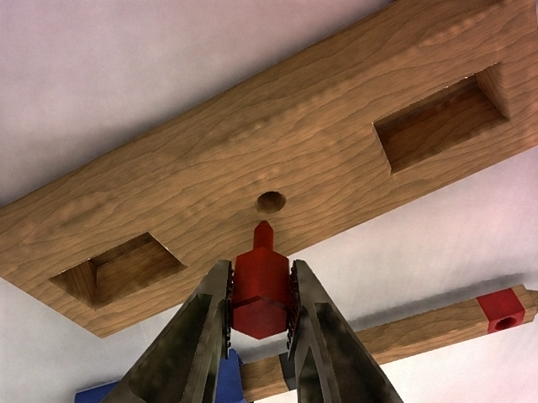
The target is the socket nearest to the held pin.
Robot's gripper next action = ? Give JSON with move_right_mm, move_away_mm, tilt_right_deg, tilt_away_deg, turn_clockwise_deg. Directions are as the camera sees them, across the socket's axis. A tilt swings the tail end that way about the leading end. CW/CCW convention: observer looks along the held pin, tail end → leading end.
{"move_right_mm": 3.8, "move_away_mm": -8.0, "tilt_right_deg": 10, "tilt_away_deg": 11, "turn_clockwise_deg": 0}
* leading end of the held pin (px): (264, 223)
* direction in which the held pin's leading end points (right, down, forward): [0.02, -0.60, 0.80]
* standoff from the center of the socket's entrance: 1.4 mm
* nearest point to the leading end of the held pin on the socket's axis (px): (270, 205)
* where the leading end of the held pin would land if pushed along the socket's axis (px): (263, 220)
